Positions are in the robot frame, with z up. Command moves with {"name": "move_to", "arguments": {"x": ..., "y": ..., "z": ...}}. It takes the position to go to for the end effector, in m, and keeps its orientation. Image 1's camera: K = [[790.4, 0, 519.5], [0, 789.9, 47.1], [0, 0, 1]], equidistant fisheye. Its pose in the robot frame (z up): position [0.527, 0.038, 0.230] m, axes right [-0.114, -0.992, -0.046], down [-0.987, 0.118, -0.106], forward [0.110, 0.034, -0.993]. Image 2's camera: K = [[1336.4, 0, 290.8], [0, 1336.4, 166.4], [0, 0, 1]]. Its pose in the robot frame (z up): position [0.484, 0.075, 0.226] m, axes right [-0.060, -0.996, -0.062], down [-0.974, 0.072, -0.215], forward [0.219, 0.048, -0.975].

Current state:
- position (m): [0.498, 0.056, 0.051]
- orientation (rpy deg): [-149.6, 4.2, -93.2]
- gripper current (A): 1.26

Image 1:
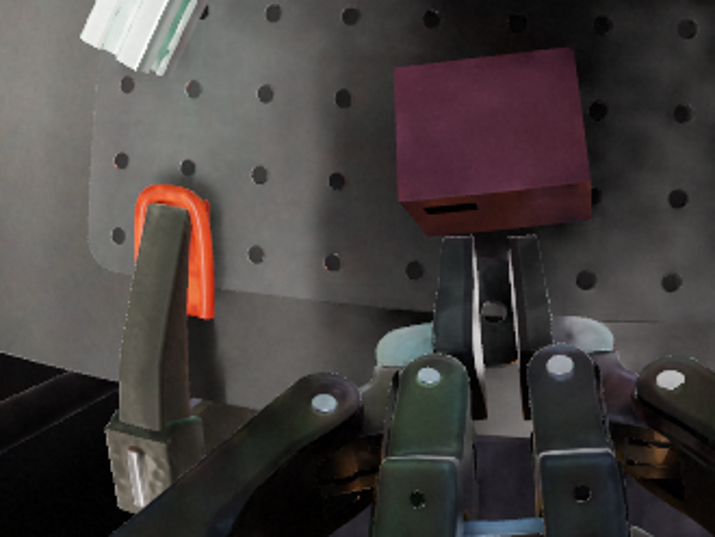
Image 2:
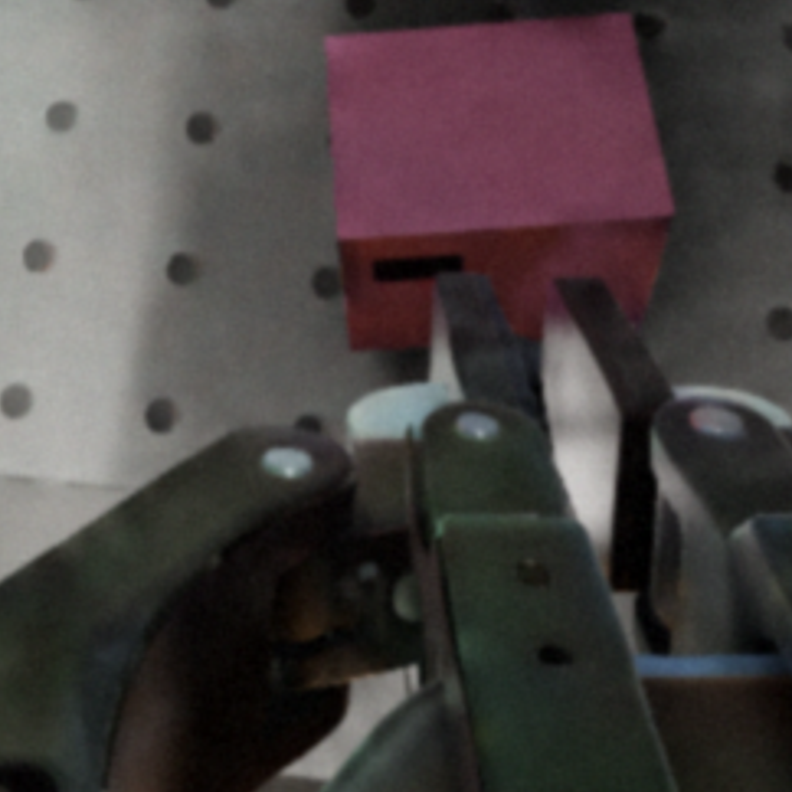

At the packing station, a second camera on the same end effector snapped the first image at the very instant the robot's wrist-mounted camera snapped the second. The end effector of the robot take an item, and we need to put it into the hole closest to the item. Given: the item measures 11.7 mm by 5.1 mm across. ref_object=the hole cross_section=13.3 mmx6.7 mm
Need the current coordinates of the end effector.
[0.498, 0.056, 0.051]
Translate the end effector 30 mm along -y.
{"name": "move_to", "arguments": {"x": 0.498, "y": 0.026, "z": 0.051}}
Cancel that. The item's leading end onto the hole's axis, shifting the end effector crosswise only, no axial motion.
{"name": "move_to", "arguments": {"x": 0.495, "y": 0.065, "z": 0.044}}
